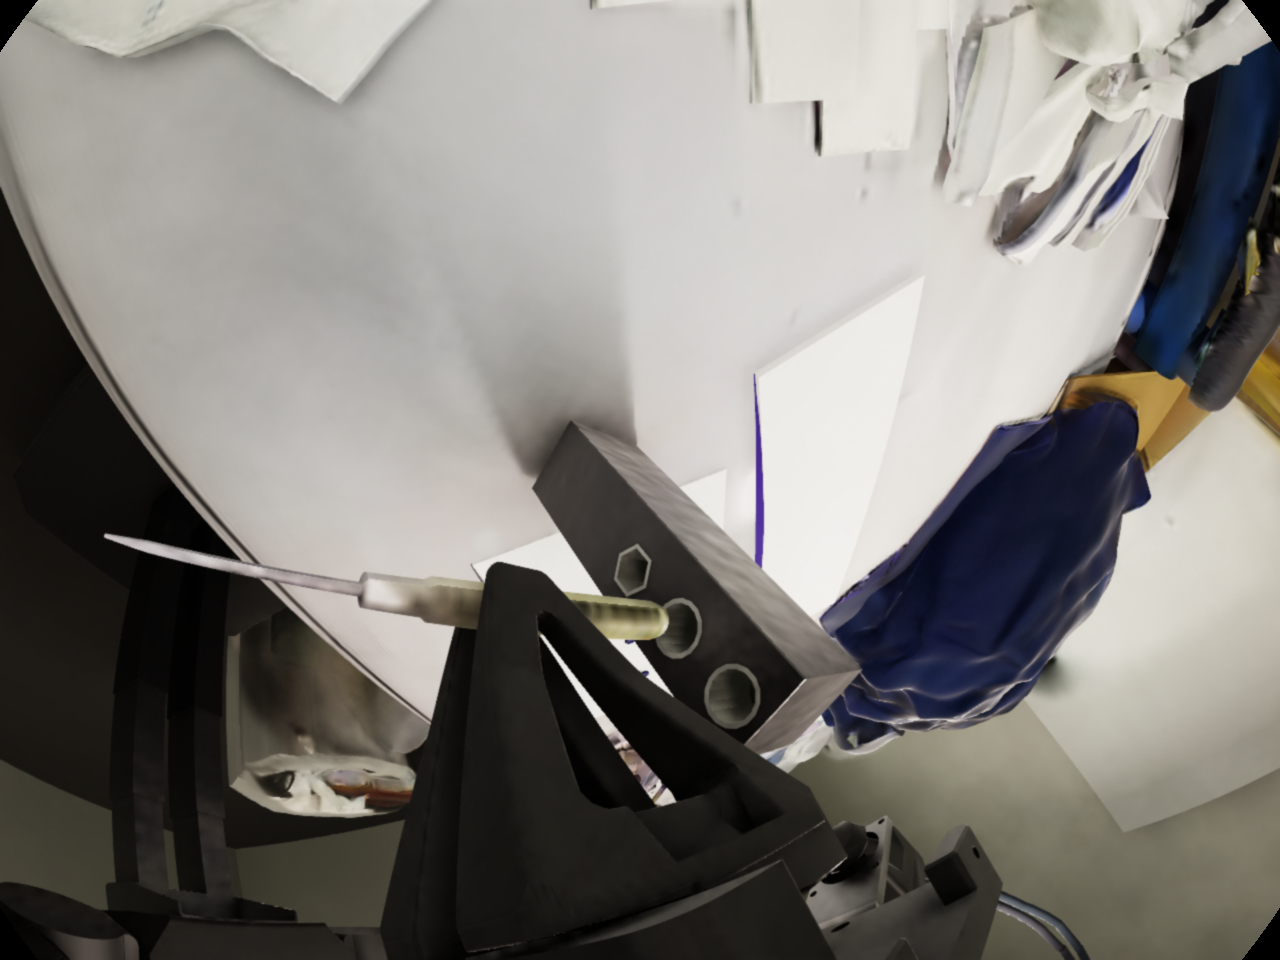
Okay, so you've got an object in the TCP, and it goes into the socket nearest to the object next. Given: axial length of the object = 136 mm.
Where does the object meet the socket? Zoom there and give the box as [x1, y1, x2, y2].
[550, 530, 730, 710]
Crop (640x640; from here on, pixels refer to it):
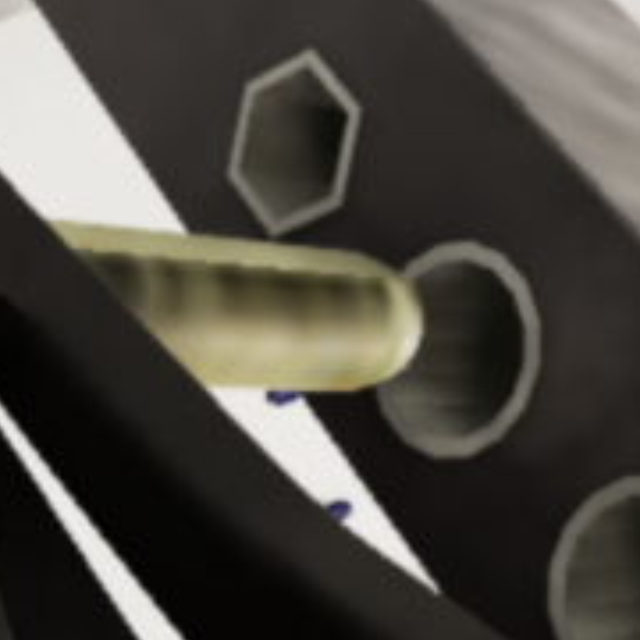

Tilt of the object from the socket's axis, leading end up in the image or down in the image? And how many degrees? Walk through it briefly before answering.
Leading end at [389, 324]
20 mm back along its center line: [216, 313]
If it were straight, that would be at [207, 310]
The difference has a component of 2.2 px down in the image
At about 13.41 px/mm, that's 2.2 / 13.41 = 0.2 mm
Its tail end leans asin(0.2 / 20) = 1° that way, so its leading end points up in the image
So: up, 1°

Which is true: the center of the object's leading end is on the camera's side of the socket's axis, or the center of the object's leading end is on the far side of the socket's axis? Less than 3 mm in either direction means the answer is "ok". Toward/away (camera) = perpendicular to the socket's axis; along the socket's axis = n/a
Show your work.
Leading end at [389, 324], socket at [452, 349]
Gap along the axis ≈ 5.7 mm
Pushed straight in, it lands at [435, 327]
Its miss has a component of 18.8 px away from the camera
Scale that way ≈ 9.11 px/mm
Offset = 18.8 / 9.11 = 2.1 mm
So: ok

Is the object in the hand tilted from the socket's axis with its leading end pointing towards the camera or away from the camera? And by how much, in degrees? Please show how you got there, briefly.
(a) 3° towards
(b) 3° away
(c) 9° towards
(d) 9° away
If it were straight, the object would be seen about 42° from end-on
It's seen about 39° from end-on
Its tail end leans 42 - 39 = 3° towards the camera, so its leading end points away from the camera
So: b
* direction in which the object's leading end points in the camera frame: [0.66, 0.24, 0.71]
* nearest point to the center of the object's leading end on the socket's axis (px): [406, 347]
